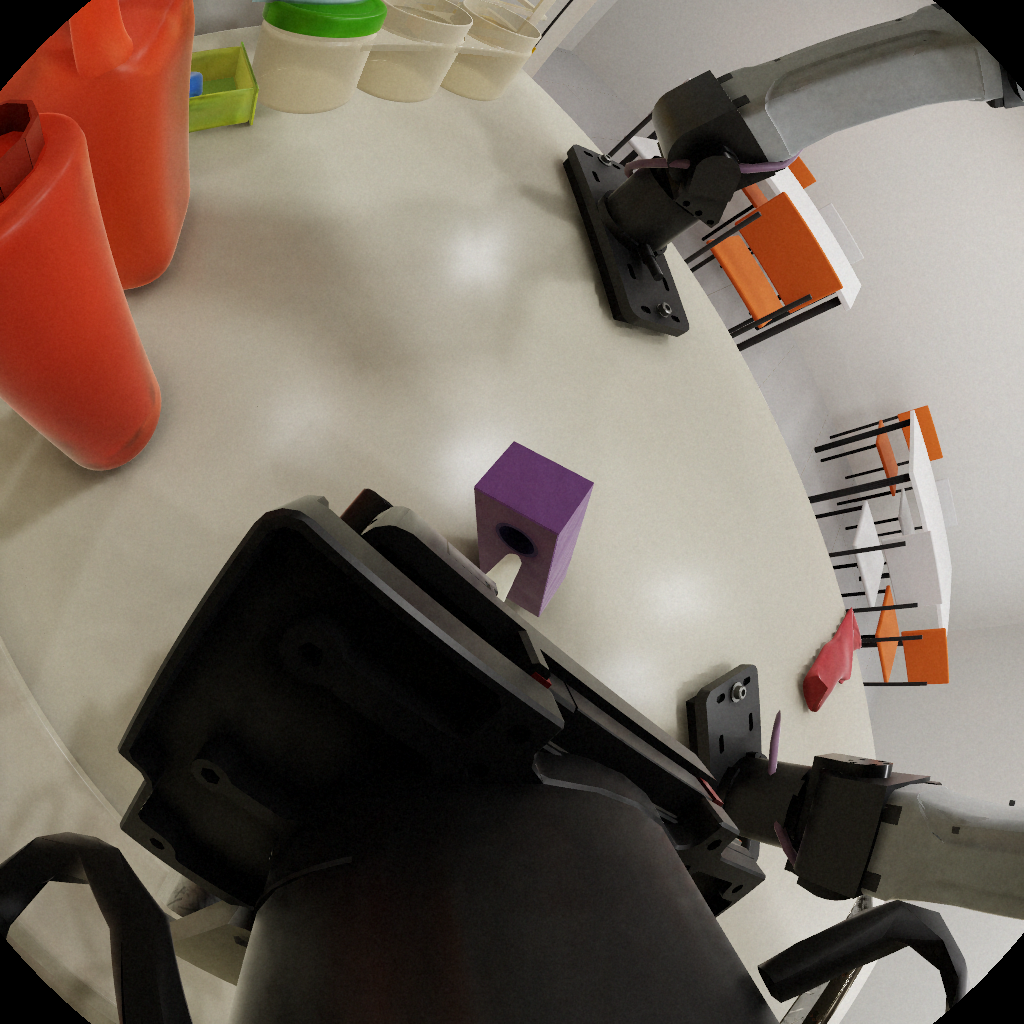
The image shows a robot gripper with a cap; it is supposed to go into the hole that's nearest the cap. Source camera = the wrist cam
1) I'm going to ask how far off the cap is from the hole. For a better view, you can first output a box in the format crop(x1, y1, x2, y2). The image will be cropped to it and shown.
crop(470, 490, 580, 600)
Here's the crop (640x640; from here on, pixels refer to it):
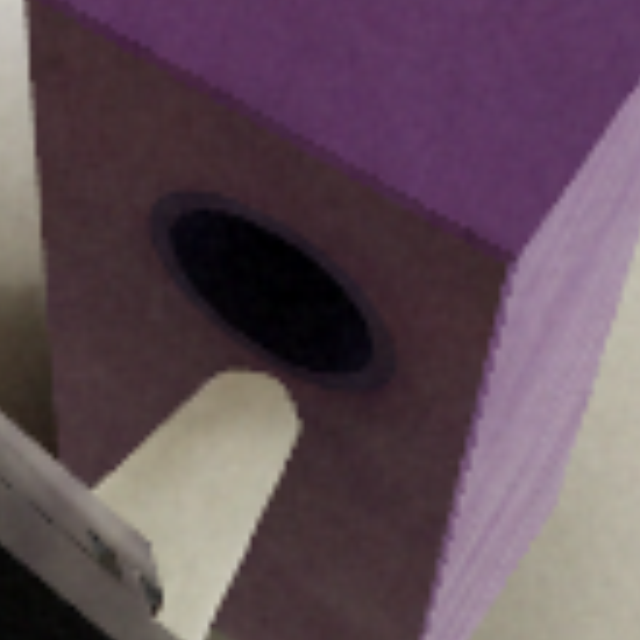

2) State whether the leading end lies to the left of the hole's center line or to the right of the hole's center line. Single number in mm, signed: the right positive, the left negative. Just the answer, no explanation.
+3.4

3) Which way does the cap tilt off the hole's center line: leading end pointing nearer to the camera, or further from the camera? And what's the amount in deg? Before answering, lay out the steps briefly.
If it were straight, the cap would be seen about 67° from end-on
It's seen about 51° from end-on
Its back end leans 67 - 51 = 16° nearer to the camera, so its leading end points further from the camera
So: 16° further

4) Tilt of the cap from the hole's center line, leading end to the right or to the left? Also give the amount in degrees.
0°

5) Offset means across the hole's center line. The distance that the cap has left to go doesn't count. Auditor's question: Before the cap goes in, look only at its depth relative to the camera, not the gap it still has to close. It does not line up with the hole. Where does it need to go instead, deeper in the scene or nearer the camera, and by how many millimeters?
Nearer the camera, 2.6 mm
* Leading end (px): x=266, y=390
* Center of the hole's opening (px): x=270, y=294
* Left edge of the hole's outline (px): x=173, y=222
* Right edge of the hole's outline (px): x=367, y=365
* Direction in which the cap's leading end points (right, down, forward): [0.45, -0.56, 0.69]
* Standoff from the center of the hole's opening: 4.3 mm
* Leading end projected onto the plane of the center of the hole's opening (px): x=304, y=340
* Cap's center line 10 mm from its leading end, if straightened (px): x=178, y=510
